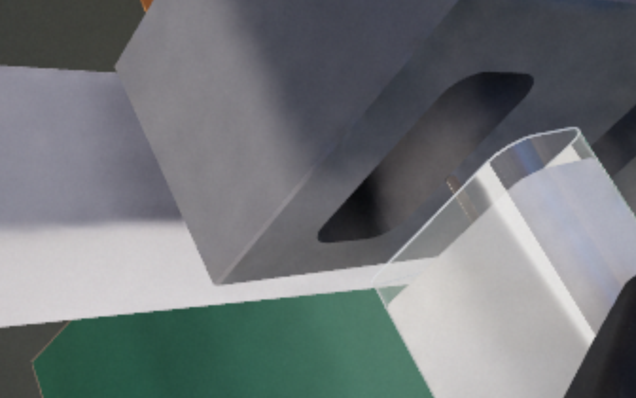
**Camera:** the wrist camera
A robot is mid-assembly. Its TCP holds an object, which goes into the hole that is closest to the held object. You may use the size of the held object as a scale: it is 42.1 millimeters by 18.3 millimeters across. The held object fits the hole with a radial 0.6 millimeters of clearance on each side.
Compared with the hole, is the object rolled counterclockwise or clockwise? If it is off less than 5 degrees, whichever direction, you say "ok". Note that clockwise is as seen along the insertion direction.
Counterclockwise

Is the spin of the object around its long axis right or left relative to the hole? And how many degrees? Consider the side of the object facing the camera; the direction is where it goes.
7 degrees left

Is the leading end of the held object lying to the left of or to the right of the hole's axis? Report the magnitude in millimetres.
3 mm right

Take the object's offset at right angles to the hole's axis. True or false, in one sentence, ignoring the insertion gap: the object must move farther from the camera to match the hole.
True, it must move farther from the camera.

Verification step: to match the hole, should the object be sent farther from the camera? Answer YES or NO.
YES

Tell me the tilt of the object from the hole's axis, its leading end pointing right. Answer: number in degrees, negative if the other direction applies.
0

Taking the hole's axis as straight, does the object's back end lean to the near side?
No

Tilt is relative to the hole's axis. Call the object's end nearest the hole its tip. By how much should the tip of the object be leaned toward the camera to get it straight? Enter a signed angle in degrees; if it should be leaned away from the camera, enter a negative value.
-4°
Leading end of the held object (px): [449, 177]
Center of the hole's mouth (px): [421, 163]
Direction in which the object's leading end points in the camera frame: [-0.45, -0.83, 0.34]
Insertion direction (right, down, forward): [-0.42, -0.81, 0.41]

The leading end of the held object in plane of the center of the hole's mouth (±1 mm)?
No
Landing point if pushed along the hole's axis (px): [434, 152]
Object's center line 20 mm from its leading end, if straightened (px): [513, 286]
